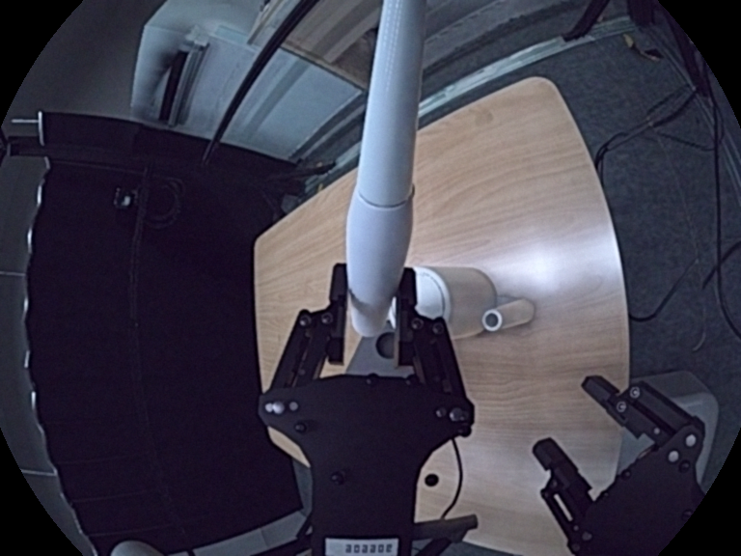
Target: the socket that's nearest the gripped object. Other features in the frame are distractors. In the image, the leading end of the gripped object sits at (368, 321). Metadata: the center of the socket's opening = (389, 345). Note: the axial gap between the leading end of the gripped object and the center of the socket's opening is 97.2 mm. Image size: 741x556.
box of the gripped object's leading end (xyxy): [352, 306, 384, 337]
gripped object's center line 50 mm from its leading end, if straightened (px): (354, 298)
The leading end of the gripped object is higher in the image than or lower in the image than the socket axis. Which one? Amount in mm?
higher, 1 mm
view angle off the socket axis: 12°
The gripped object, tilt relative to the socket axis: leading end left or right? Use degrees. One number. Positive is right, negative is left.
-11
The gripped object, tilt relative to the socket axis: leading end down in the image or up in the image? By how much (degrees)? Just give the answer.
up, 1°
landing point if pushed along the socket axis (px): (383, 344)
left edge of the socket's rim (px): (375, 345)
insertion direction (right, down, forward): [0.16, 0.41, 0.90]
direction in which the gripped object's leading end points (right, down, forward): [-0.03, 0.40, 0.92]
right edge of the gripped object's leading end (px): (384, 321)
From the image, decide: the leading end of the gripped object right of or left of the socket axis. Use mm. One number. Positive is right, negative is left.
-6
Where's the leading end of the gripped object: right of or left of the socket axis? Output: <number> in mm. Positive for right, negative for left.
-6
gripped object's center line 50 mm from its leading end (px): (371, 299)
